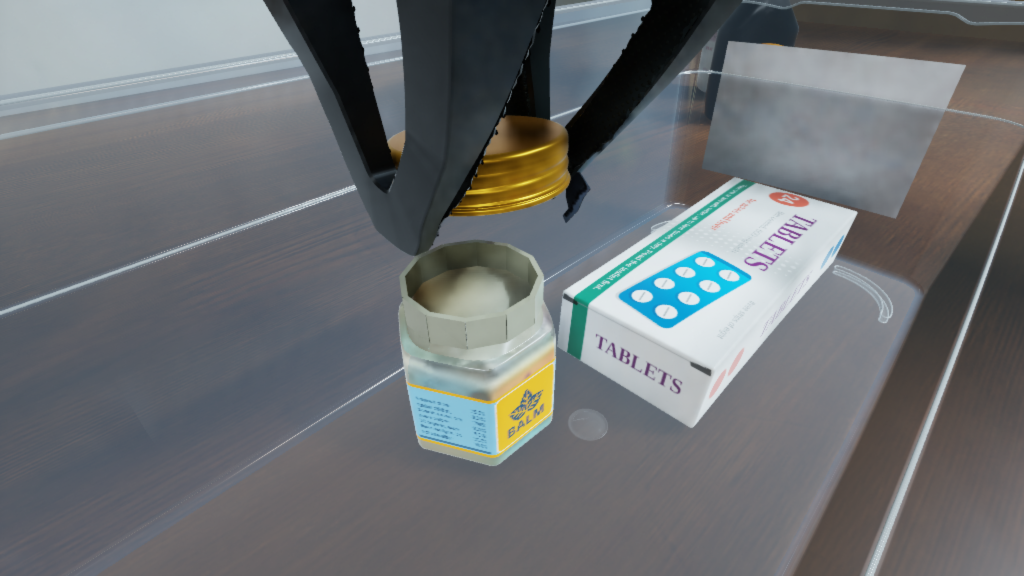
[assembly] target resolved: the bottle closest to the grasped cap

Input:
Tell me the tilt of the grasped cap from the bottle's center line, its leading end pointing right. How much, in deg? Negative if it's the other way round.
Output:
2

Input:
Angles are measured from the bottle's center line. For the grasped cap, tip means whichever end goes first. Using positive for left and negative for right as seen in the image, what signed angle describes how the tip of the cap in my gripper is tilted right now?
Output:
-2°

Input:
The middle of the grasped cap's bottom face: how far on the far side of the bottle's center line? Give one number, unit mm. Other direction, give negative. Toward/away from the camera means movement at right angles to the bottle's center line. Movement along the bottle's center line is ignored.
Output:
6.0

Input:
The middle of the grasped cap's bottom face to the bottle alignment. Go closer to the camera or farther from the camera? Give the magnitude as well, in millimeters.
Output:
Closer, 6.0 mm

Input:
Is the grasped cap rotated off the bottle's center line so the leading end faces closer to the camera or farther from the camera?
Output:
Closer

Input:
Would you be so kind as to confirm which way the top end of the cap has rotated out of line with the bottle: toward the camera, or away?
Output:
Away

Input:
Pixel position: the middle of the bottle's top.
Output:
(471,275)

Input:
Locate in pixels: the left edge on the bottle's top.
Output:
(399,280)

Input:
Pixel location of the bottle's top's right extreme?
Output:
(542,271)

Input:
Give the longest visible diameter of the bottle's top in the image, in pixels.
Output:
142 px

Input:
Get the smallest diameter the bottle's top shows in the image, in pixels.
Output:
80 px

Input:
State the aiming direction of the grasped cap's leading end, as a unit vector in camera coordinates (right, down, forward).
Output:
[0.06, 0.87, 0.50]

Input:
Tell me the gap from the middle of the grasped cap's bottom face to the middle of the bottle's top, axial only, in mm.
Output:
21.3 mm

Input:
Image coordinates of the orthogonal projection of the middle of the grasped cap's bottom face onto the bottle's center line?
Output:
(465,195)

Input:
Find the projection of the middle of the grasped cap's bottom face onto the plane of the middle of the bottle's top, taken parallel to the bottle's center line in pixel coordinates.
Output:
(485,261)
